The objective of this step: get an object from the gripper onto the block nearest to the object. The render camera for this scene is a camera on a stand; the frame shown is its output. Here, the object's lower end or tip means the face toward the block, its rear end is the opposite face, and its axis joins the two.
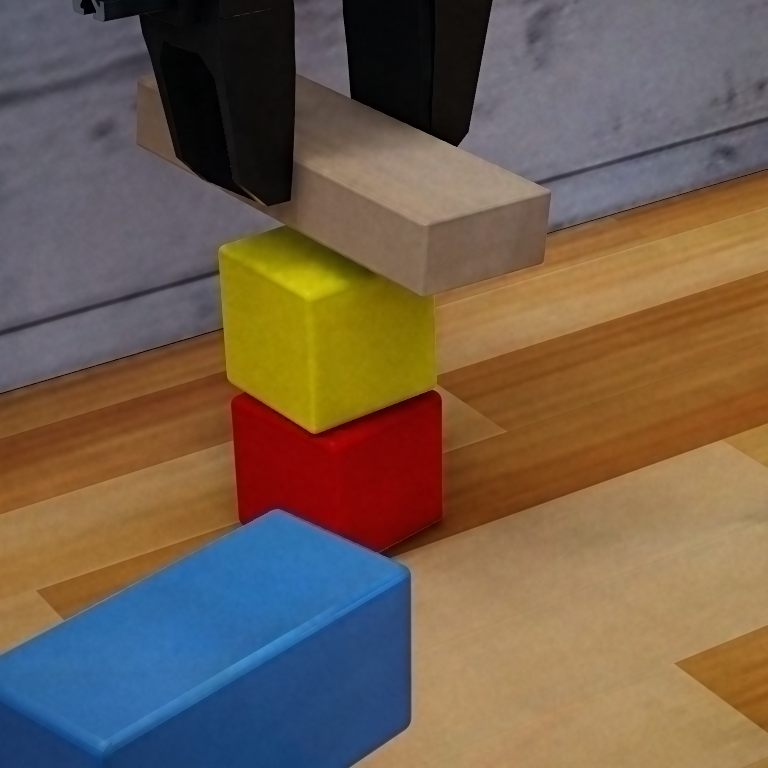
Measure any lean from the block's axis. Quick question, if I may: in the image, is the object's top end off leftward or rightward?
It is off 4° rightward.
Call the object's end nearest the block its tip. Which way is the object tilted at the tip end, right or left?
Left
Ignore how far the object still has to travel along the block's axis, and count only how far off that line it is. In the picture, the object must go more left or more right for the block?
More left
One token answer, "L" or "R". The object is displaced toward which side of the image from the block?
R
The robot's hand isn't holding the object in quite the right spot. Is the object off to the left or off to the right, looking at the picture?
It's off to the right.
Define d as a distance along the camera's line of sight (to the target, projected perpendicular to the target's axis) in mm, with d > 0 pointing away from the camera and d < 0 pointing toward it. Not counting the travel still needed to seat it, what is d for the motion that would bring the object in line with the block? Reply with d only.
-8.6
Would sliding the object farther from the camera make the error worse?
Yes
